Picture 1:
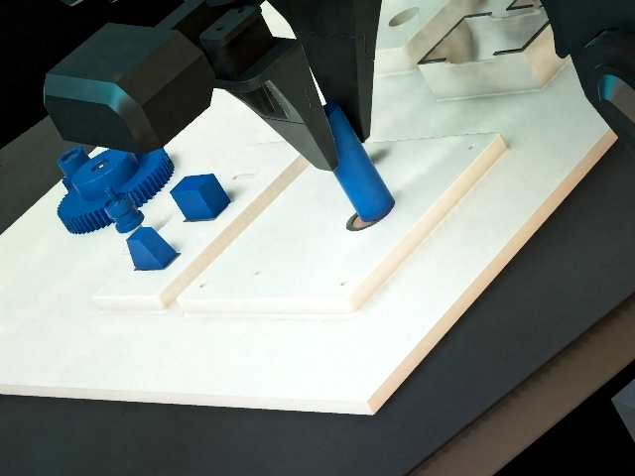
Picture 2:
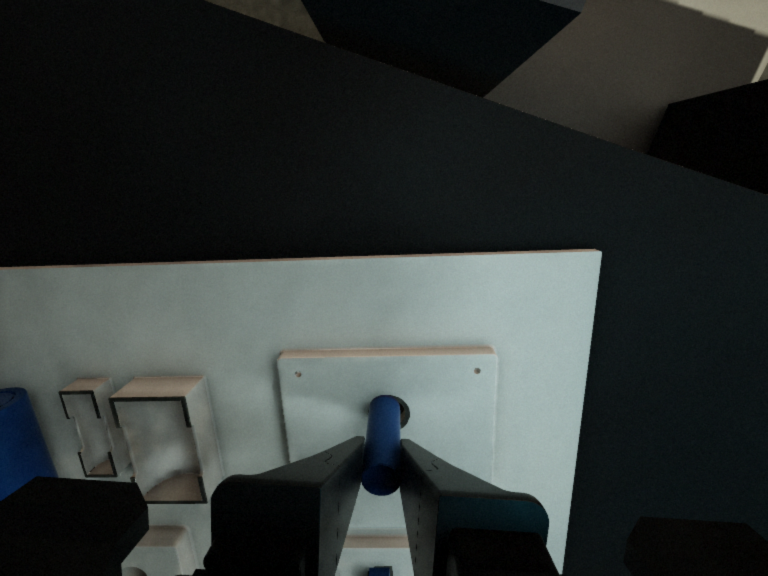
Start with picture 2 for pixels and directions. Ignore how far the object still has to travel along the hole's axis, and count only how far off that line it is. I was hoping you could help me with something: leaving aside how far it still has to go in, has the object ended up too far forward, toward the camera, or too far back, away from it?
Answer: forward

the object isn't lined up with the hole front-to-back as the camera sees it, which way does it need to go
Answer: back, away from the camera

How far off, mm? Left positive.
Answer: 2.4 mm

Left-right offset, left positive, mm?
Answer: 2.4 mm
